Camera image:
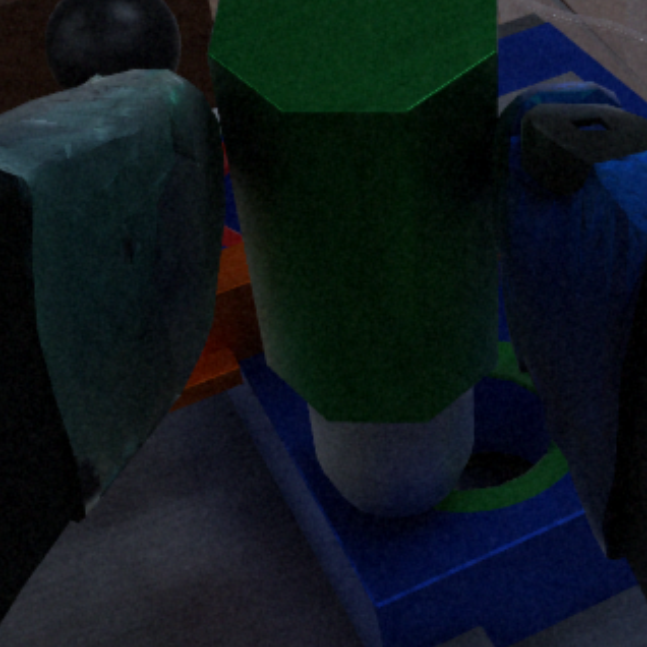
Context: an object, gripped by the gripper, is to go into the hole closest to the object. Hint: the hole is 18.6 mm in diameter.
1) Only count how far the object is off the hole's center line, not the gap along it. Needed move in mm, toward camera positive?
-6.4 mm
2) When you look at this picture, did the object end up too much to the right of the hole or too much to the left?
left
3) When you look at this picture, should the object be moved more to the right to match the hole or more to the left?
right
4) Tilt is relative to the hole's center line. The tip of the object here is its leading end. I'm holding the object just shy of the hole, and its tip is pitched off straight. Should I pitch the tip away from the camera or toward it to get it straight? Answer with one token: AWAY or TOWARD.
TOWARD
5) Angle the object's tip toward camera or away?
toward
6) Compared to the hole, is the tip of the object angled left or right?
Left.
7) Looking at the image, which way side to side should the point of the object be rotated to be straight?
Right
